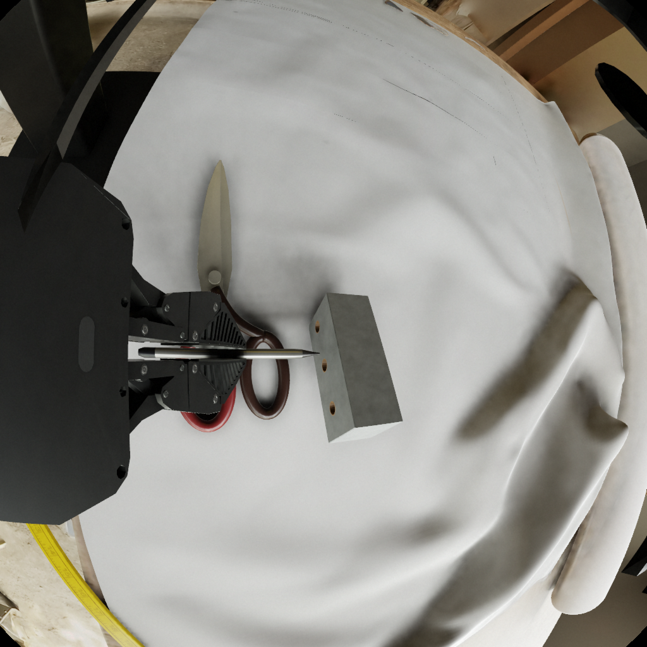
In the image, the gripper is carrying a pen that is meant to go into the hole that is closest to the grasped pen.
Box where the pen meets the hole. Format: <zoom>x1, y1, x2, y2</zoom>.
<zoom>270, 310, 370, 410</zoom>
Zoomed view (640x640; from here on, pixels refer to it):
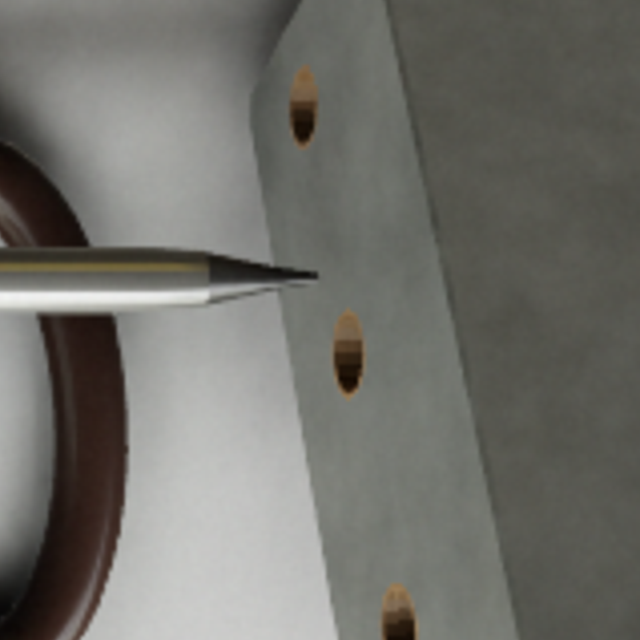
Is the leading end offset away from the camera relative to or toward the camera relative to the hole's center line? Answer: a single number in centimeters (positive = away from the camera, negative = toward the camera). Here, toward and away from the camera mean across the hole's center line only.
0.43
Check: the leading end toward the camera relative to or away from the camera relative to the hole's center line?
away
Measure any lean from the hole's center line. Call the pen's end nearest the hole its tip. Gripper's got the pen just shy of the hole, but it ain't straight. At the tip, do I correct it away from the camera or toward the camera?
Away
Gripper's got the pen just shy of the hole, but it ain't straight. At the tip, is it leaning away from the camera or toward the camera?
Toward
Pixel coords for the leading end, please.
[319, 277]
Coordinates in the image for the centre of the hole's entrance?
[348, 354]
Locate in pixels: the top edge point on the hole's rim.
[347, 314]
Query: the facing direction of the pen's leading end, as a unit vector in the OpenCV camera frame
[0.95, 0.02, 0.31]
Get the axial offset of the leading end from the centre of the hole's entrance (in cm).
0.18 cm
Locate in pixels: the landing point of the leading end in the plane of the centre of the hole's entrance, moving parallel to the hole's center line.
[333, 277]
